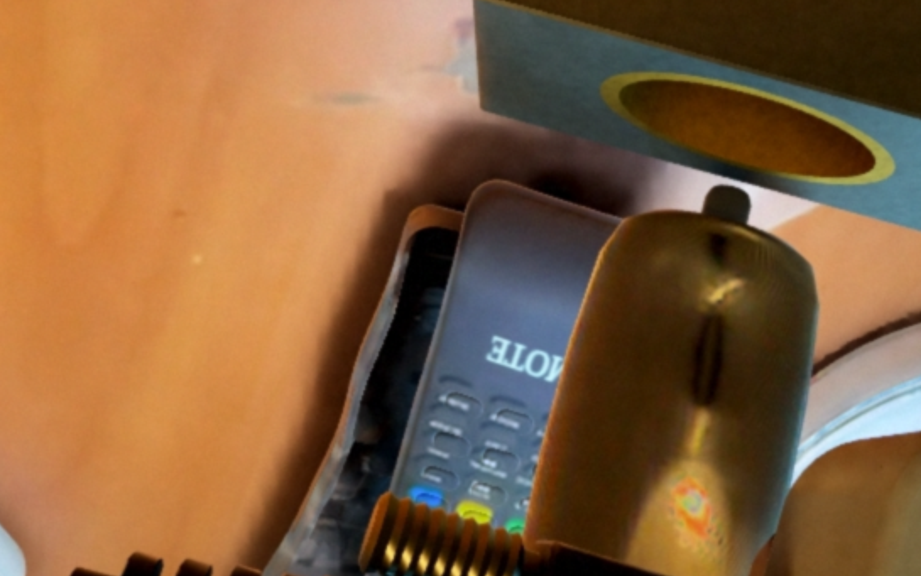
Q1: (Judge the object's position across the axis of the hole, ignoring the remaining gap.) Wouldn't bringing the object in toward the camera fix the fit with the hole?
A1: Yes

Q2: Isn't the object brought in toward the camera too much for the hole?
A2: No

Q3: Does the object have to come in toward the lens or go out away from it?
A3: in

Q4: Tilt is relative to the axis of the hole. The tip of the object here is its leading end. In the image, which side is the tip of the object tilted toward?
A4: Left
